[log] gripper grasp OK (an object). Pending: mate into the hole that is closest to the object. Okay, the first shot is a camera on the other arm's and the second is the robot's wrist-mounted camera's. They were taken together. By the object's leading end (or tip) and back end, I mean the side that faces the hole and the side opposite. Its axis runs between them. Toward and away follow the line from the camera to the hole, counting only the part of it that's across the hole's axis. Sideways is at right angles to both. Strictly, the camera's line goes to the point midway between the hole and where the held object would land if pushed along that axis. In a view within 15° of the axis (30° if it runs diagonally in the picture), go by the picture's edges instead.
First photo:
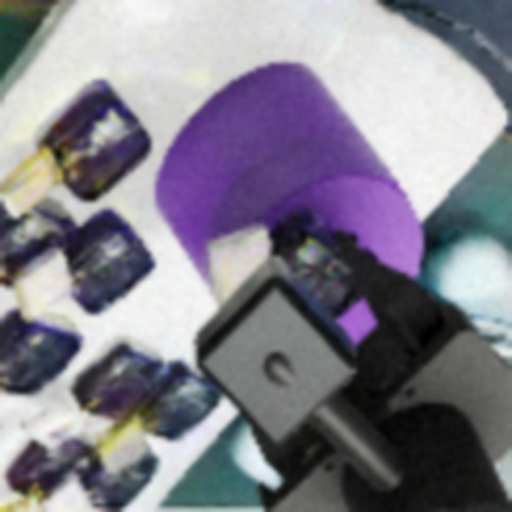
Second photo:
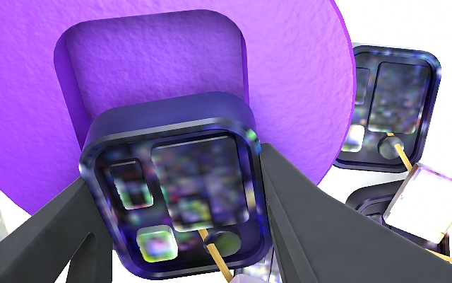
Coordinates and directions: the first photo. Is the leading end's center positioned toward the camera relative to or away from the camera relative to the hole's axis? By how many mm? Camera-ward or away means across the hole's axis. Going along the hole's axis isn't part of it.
15.7 mm toward
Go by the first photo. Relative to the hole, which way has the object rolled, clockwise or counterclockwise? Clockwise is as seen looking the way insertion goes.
Counterclockwise
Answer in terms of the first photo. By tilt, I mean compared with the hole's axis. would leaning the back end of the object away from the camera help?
yes
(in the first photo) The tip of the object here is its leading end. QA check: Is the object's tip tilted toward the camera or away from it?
The tip is tilted 2° away from the camera.
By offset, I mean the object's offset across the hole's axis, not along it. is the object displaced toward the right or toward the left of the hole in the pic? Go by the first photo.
toward the left
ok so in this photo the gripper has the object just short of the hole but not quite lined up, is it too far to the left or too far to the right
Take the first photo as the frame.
too far to the left
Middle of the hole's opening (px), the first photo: [325, 274]
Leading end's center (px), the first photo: [301, 263]
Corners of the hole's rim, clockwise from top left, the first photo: [255, 277], [331, 207], [391, 273], [318, 338]
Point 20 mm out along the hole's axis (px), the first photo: [344, 310]
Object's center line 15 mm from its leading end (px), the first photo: [315, 288]
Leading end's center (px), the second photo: [185, 177]
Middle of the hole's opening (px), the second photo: [162, 120]
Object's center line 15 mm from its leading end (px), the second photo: [184, 219]
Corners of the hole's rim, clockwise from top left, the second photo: [40, 25], [244, 4], [254, 191], [99, 209]
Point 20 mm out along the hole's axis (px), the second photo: [159, 170]
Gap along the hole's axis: 2.1 mm
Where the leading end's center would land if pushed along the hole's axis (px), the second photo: [184, 172]
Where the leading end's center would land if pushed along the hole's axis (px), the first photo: [299, 259]
